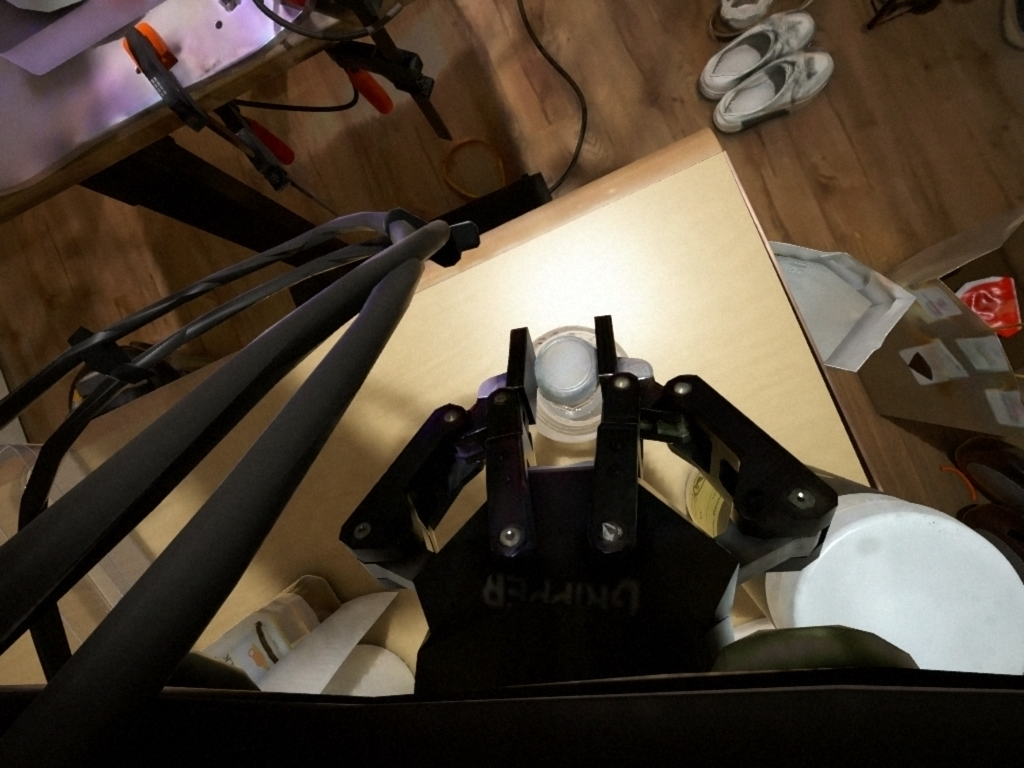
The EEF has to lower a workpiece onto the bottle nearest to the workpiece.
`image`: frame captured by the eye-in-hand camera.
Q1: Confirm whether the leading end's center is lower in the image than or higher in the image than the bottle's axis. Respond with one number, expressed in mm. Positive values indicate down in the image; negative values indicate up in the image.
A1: -5
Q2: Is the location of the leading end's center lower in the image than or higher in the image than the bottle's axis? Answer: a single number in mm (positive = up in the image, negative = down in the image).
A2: 5
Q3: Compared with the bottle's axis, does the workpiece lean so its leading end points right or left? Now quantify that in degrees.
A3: 5° right
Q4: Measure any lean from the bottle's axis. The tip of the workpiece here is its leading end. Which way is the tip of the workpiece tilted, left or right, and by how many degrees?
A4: Right, 5 degrees
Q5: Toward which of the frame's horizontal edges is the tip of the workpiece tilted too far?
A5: Toward the bottom edge
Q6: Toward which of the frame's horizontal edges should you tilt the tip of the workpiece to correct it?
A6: Toward the top edge
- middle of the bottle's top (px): (570, 384)
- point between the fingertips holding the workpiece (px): (563, 339)
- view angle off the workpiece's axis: 17°
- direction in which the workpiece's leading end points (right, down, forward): [0.23, 0.25, 0.94]
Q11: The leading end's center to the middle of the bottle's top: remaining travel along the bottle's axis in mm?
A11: Can't tell exactly when looking along the axis: probably 0 to 23 mm. A look from the side would help.
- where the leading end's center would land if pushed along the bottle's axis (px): (569, 372)
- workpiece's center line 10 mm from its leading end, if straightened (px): (567, 372)
